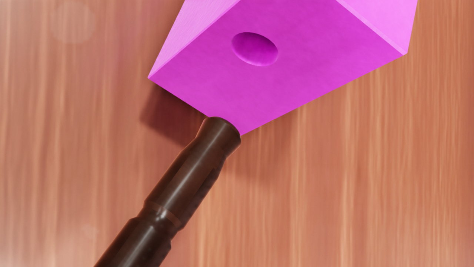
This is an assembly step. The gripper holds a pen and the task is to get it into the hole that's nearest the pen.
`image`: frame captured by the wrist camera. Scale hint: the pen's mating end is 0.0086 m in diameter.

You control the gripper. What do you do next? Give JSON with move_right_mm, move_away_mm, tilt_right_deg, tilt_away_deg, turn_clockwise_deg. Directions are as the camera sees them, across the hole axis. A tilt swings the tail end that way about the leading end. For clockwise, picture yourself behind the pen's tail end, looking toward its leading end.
{"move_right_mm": 0.0, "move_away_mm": 1.8, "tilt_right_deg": 13, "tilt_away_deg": -1, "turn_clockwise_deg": 0}
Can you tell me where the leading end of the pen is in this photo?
[224, 129]
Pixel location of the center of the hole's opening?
[254, 49]
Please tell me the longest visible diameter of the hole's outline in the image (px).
50 px
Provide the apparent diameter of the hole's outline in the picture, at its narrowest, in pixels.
31 px
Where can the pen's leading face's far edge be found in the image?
[221, 138]
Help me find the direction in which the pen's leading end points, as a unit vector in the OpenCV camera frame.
[0.50, -0.73, 0.46]
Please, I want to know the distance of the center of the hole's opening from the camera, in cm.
11.5 cm
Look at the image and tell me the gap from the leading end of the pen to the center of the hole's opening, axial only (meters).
0.0210 m
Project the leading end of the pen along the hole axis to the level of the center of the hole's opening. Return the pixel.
[256, 44]
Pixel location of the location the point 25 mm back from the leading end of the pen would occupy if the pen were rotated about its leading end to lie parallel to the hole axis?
[177, 255]
